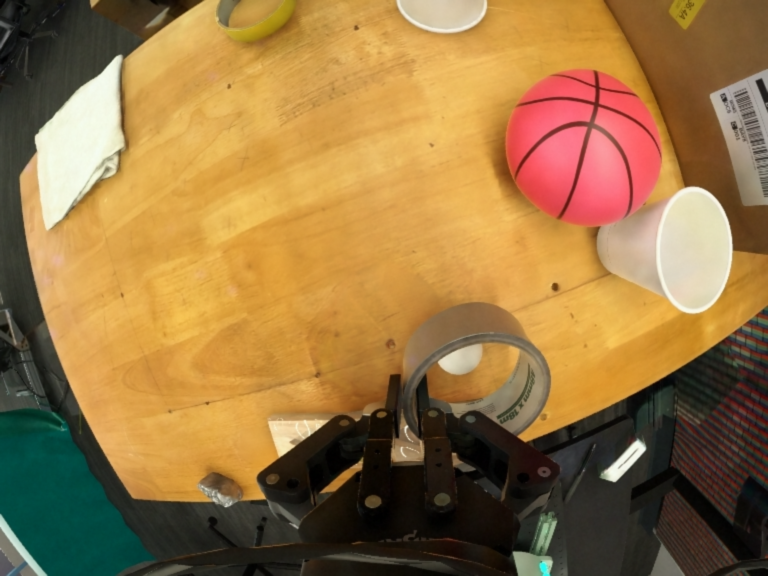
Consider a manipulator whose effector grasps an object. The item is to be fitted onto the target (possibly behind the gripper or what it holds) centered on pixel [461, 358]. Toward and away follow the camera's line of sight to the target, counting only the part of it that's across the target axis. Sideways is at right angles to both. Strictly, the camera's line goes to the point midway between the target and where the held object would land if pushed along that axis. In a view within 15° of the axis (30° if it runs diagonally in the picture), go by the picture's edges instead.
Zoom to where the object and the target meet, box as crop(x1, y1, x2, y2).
crop(340, 240, 560, 460)
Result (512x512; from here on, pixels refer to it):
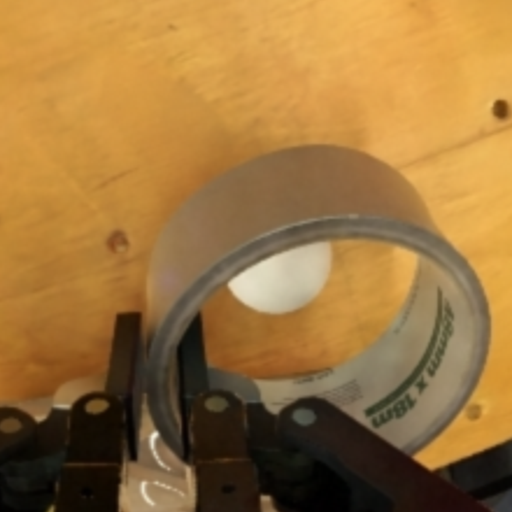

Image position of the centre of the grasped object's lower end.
x=296, y=282

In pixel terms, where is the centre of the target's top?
x=283, y=276

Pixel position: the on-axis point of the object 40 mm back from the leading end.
x=321, y=358

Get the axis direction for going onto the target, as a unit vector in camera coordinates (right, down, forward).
[0.09, -0.15, 0.98]

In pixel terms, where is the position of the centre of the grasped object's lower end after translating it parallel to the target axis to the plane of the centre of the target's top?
x=287, y=258

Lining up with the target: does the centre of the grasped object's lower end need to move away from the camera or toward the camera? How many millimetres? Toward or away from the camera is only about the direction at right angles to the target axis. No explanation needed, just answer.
away, 6 mm

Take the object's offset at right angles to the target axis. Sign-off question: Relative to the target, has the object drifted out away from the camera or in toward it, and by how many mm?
In toward the camera, 6 mm

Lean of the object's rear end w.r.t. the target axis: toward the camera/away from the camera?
away

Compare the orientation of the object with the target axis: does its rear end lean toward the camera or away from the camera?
away
